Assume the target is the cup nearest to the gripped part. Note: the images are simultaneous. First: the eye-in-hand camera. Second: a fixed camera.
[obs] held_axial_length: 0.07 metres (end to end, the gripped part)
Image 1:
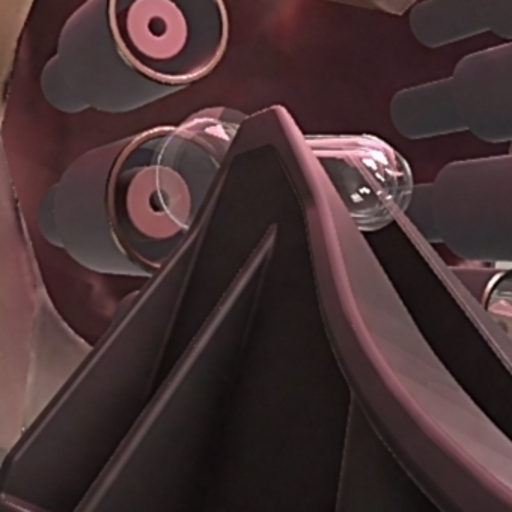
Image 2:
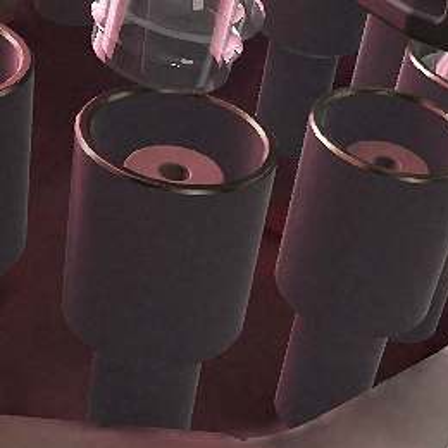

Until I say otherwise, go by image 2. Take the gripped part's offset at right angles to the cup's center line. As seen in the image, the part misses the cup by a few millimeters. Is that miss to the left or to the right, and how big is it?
To the left, 5 mm

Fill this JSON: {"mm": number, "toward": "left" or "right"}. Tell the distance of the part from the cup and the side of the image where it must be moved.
{"mm": 5, "toward": "right"}

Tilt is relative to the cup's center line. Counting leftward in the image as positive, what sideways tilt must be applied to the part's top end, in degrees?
6°

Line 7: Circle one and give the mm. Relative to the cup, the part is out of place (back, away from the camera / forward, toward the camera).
Forward, toward the camera, 1 mm

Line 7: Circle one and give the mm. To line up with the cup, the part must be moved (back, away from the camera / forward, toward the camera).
Back, away from the camera, 1 mm

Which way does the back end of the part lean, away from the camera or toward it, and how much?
Toward the camera, 2 degrees.

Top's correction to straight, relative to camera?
2° away from the camera.
